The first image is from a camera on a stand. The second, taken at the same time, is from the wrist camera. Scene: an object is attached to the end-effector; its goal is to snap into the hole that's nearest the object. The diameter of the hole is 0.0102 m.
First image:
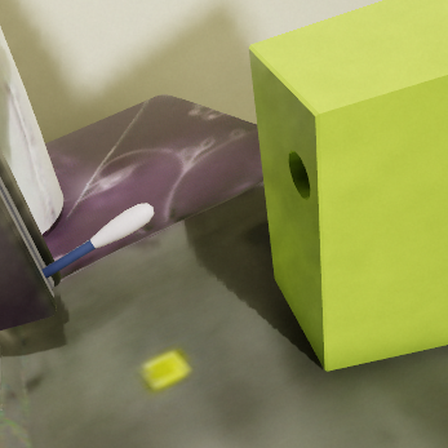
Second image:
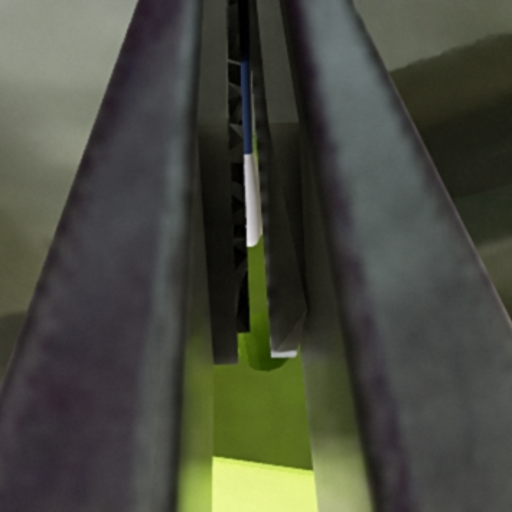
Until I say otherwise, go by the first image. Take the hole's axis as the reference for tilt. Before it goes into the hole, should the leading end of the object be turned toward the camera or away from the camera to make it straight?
away
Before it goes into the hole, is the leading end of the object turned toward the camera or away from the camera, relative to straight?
toward
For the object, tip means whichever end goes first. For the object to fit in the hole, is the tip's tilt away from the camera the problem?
No
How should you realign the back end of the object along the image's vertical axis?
Tilt it up
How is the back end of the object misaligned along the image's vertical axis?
Tilted down
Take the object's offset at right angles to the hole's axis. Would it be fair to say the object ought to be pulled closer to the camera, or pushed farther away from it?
pushed
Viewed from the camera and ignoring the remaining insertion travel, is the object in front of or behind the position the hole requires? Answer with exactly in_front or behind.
in_front
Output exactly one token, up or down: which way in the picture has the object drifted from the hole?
up
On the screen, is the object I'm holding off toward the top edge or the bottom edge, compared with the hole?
top
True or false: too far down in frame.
False
